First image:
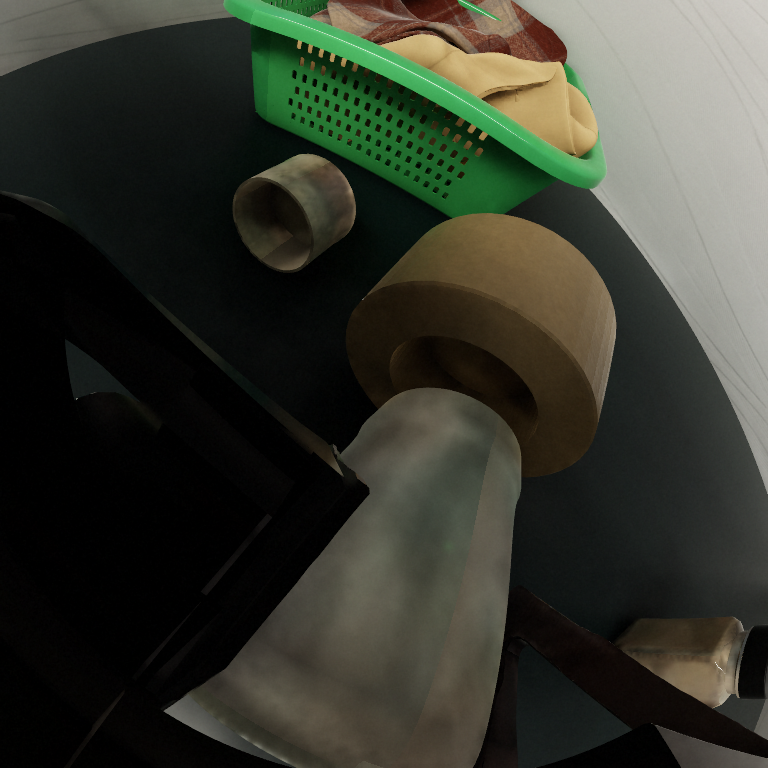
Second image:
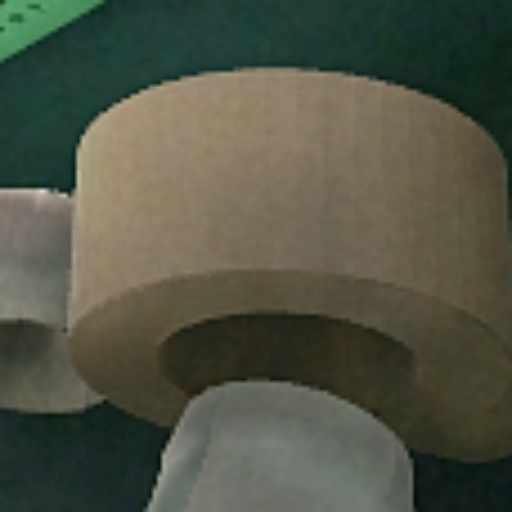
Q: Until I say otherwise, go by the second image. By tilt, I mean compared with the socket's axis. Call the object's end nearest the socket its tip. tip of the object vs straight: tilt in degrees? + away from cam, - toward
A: +11°
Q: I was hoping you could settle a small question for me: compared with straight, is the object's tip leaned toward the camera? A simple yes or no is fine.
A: No
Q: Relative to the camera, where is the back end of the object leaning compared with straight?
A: Toward the camera
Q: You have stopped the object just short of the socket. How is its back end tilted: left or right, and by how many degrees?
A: Left, 10°
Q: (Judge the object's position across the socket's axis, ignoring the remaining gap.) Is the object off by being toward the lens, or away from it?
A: Toward the lens, 3.2 mm.
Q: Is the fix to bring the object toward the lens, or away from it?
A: Away from the lens, 3.2 mm.
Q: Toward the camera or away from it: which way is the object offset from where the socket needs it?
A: Toward
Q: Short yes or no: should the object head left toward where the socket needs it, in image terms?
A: Yes
